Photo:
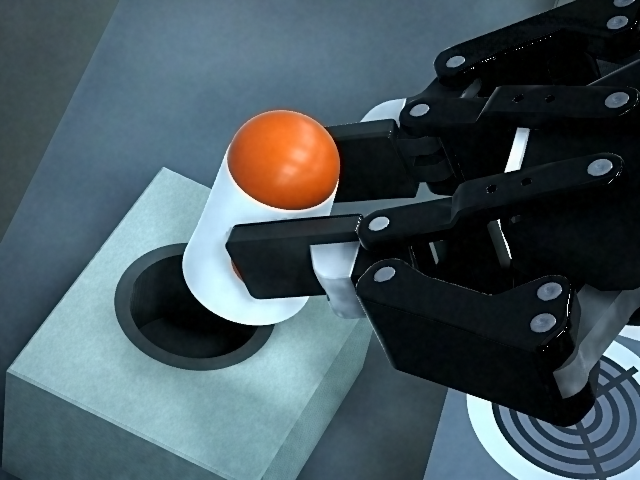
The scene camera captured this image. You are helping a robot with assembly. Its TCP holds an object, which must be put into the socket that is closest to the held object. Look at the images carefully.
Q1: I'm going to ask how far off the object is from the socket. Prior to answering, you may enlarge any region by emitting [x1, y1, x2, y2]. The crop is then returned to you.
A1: [10, 140, 350, 480]
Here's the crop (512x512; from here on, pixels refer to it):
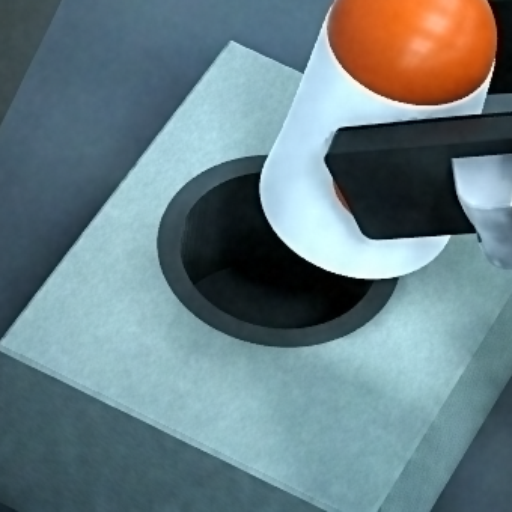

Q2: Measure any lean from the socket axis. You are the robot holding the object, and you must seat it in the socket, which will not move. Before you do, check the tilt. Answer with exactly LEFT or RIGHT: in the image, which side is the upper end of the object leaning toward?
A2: RIGHT

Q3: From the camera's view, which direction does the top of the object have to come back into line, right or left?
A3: Left
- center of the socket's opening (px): (279, 248)
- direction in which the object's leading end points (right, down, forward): [-0.23, 0.63, 0.74]
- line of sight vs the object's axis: 41 deg
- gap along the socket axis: 17 mm
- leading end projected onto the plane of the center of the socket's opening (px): (346, 257)
